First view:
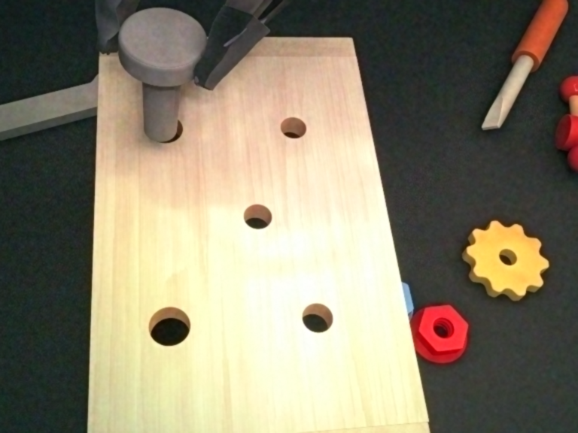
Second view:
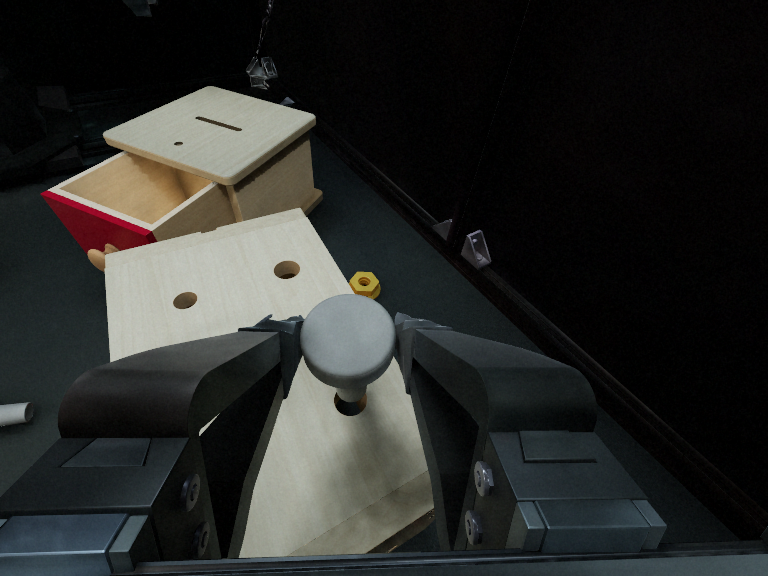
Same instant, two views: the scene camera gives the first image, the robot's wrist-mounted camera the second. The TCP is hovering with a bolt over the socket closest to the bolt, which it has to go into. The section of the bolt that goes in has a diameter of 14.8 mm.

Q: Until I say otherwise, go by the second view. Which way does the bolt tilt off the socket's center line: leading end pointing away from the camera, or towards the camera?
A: Away
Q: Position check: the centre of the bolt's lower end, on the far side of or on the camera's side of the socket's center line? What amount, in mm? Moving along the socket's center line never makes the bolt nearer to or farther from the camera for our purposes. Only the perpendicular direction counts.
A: Far side, 4.2 mm
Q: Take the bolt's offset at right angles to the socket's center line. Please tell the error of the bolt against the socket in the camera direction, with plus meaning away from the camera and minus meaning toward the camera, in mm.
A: +4.2 mm
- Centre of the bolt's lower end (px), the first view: (160, 129)
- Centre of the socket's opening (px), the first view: (165, 128)
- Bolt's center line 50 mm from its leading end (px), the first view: (163, 45)
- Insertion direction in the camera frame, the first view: [-0.12, 0.49, 0.87]
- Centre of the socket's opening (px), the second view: (350, 399)
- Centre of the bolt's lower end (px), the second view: (351, 387)
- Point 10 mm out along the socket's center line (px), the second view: (350, 390)
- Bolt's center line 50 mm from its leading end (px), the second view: (348, 338)
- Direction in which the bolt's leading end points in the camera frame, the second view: [-0.05, 0.58, 0.81]
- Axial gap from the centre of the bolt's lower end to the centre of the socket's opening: 4.4 mm
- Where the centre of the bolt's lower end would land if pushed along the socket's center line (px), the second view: (351, 391)
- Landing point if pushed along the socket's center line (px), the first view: (160, 135)
